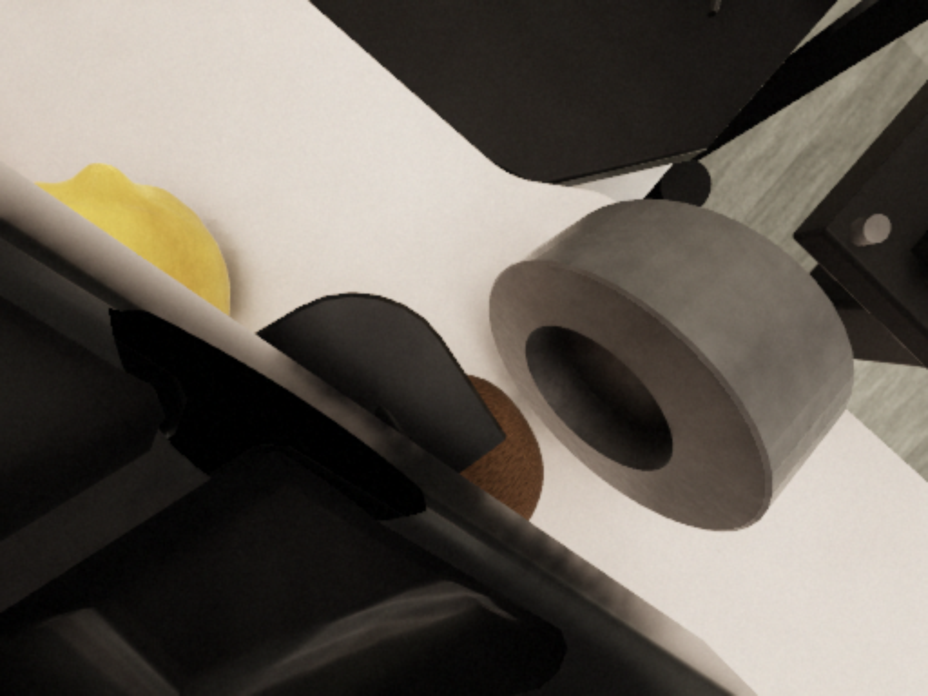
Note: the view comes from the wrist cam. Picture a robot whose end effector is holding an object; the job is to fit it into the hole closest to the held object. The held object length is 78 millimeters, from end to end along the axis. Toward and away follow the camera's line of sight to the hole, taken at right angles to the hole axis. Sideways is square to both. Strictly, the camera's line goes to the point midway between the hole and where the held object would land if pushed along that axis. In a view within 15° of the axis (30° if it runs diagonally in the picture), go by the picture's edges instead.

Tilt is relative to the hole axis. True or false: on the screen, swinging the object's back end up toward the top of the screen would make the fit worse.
True
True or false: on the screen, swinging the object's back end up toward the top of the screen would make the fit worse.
True
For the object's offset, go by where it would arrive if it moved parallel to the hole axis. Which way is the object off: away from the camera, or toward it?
away
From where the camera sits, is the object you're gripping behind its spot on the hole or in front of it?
Behind
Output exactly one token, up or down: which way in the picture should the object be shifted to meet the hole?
down
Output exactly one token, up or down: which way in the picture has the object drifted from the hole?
up
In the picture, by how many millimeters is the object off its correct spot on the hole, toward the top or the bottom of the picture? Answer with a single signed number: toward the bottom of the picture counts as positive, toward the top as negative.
-8.2 mm
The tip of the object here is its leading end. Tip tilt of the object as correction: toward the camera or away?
As correction, the tip should be tilted 6° away from the camera.
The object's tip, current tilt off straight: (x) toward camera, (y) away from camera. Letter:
x
